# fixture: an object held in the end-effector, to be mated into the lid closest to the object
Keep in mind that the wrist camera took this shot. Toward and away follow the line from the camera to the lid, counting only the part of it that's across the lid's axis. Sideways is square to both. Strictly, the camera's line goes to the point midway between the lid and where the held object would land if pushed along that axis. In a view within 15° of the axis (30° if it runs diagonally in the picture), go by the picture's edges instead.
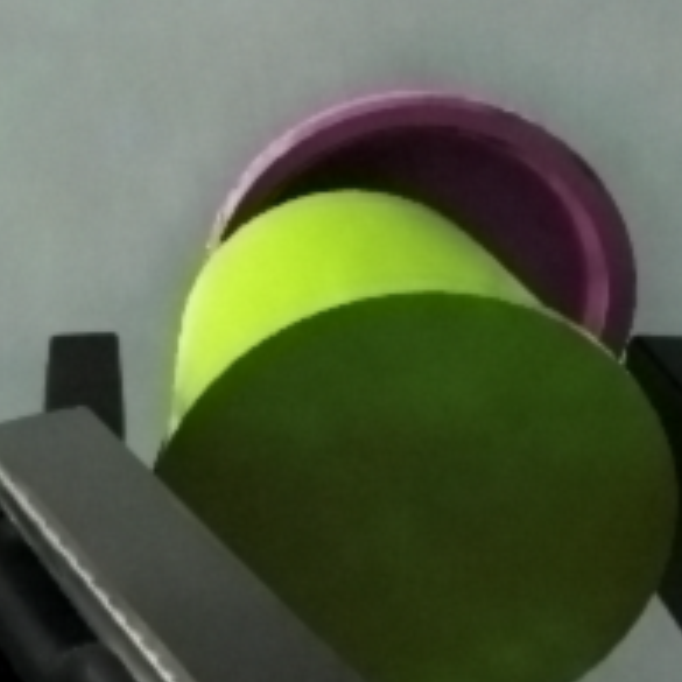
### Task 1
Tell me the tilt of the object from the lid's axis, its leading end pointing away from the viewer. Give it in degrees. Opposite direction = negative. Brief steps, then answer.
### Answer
Leading end at (341, 331)
30 mm back along its center line: (394, 441)
If it were straight, that would be at (369, 413)
The difference has a component of 36.5 px away from the viewer
At about 9.68 px/mm, that's 36.5 / 9.68 = 3.8 mm
Its rear end leans asin(3.8 / 30) = 7° that way, so its leading end points toward the viewer
So: -7
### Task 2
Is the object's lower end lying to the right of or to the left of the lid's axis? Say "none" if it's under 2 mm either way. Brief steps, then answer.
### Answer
Leading end at (341, 331), lid at (417, 296)
Gap along the axis ≈ 3.3 mm
Pushed straight in, it lands at (338, 323)
Its miss has a component of 83.5 px to the left
Scale that way ≈ 8.48 px/mm
Offset = 83.5 / 8.48 = 9.8 mm
So: Left
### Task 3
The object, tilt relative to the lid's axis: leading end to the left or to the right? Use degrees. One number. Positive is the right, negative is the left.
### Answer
-2
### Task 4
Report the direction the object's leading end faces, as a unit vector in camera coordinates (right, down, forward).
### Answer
[0.00, -0.28, 0.96]
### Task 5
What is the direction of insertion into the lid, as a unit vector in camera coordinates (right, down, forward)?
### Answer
[0.08, -0.18, 0.98]
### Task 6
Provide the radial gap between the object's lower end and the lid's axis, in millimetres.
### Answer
9.9 mm
